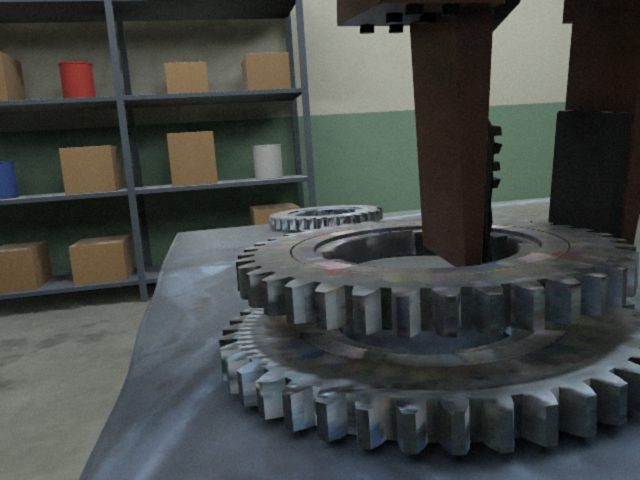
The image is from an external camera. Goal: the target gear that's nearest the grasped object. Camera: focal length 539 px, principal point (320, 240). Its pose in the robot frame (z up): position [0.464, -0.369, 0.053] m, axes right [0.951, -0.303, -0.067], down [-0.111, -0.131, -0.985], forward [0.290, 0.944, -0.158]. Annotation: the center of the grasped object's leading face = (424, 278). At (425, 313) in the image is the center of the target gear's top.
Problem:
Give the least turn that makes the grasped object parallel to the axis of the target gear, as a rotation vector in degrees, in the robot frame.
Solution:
[-1, 0, 0]

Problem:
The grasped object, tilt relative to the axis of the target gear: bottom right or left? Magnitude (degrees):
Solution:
1° left

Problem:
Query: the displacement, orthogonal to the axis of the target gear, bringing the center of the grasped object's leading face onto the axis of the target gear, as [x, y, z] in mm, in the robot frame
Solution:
[-0.2, -0.4, 0.0]

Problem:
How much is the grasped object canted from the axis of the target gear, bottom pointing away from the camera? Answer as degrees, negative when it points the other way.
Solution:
1

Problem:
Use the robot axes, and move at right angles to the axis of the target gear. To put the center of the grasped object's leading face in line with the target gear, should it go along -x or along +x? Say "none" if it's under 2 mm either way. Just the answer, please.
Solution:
none

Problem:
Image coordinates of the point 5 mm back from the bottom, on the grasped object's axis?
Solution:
(423, 259)

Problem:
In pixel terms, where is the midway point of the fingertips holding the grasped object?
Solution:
(522, 246)

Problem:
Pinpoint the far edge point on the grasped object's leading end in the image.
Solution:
(422, 245)

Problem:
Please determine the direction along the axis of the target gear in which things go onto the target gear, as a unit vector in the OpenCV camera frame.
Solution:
[0.07, 0.99, 0.16]

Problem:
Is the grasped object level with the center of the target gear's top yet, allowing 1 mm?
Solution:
no

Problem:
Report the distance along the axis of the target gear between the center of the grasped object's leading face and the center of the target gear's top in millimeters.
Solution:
9 mm

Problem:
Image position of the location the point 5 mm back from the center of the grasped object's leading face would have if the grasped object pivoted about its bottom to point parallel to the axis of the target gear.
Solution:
(423, 259)

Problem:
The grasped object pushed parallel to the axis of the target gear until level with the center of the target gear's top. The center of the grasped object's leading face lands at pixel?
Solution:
(425, 313)
